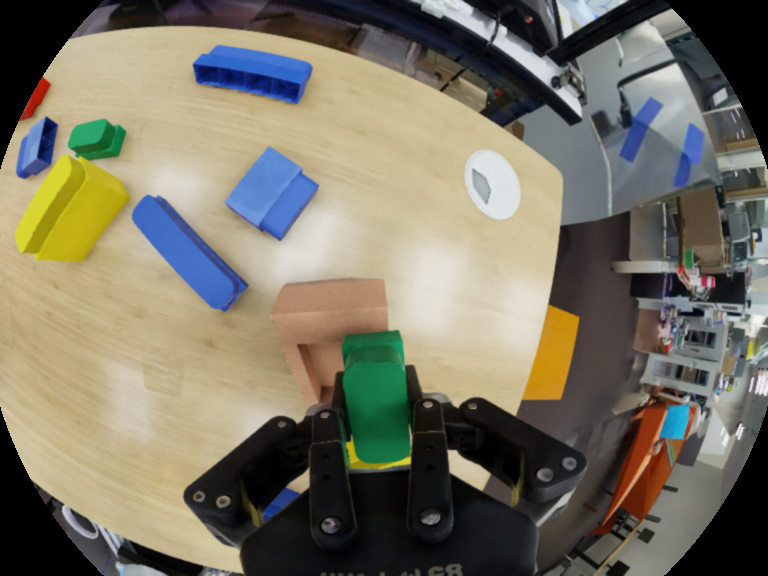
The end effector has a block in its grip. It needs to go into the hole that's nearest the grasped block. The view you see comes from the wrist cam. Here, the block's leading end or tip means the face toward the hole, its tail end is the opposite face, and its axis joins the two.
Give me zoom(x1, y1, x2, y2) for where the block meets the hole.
zoom(270, 230, 530, 490)
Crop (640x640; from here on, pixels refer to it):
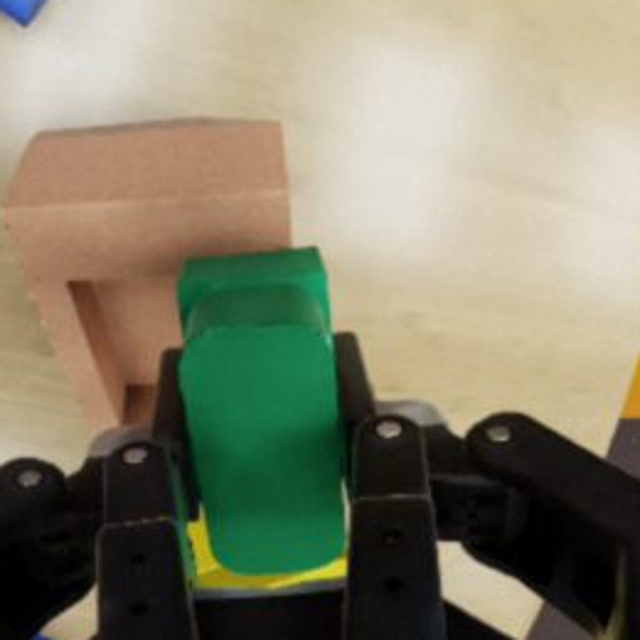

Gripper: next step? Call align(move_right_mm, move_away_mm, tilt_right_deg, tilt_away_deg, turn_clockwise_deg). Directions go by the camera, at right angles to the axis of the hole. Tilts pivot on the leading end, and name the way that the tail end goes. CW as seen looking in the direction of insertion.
align(-28.4, 15.8, 3, 25, 1)

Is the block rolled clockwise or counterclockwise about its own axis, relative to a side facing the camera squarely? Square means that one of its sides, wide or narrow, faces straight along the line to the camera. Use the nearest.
Counterclockwise
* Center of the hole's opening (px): [154, 362]
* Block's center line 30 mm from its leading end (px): [267, 439]
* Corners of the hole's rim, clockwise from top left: [65, 280], [199, 273], [227, 424], [120, 428]
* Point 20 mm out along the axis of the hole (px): [149, 422]
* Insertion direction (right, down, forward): [-0.06, -0.54, 0.84]
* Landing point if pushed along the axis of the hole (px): [262, 327]
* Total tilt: 25°
